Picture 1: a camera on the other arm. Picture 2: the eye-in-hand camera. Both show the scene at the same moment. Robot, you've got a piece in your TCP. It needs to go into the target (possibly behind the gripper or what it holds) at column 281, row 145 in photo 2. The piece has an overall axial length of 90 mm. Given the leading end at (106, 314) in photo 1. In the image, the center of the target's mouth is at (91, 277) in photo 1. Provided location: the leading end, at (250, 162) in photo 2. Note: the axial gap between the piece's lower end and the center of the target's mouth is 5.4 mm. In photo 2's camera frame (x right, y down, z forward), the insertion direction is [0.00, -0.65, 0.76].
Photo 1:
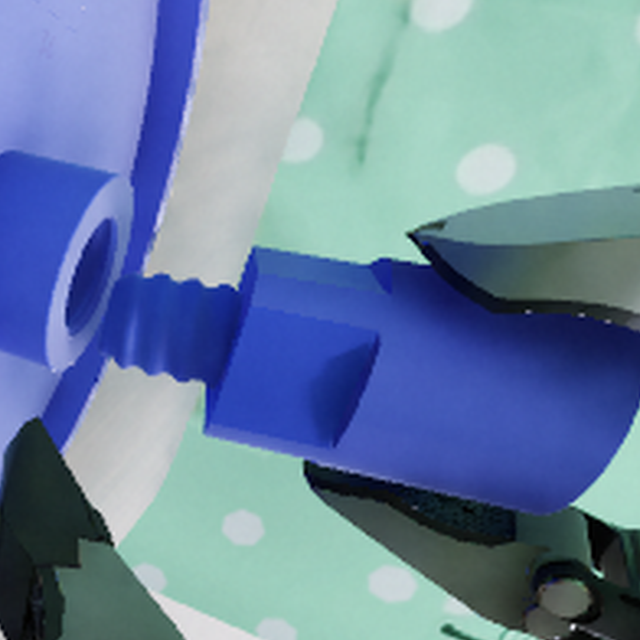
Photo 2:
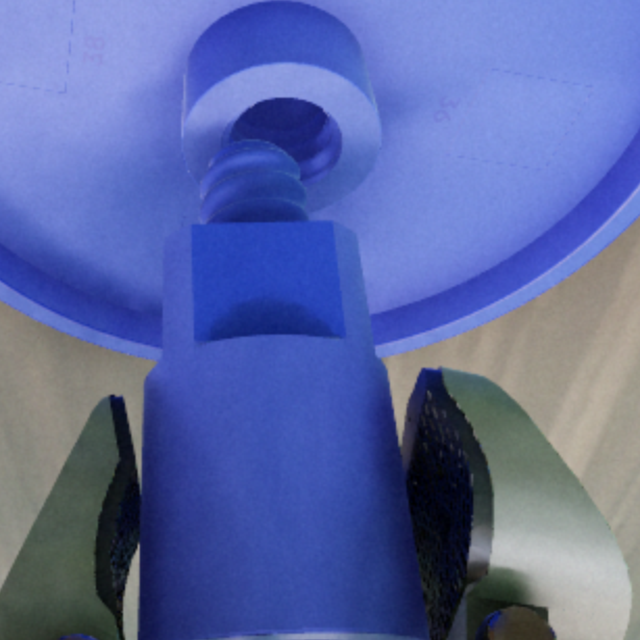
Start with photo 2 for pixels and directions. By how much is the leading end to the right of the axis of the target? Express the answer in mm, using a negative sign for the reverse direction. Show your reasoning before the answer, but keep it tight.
Leading end at (250, 162), target at (281, 145)
Gap along the axis ≈ 5.4 mm
Pushed straight in, it lands at (249, 147)
Its miss has a component of 32.5 px left
Scale that way ≈ 4.62 px/mm
Offset = 32.5 / 4.62 = 7.0 mm
Answer: -7.0

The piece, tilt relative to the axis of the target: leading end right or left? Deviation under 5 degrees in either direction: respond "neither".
neither

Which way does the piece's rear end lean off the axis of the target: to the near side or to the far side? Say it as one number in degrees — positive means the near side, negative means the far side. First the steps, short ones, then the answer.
If it were straight, the piece would be seen about 40° from end-on
It's seen about 54° from end-on
Its rear end leans 54 - 40 = 14° to the far side, so its leading end points to the near side
Answer: -14
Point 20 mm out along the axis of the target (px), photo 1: (180, 303)
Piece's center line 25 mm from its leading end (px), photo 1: (222, 338)
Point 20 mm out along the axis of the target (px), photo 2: (287, 208)
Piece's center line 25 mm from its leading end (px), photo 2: (257, 266)
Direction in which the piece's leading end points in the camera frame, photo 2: [-0.03, -0.81, 0.58]
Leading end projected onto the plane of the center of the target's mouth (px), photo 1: (83, 307)
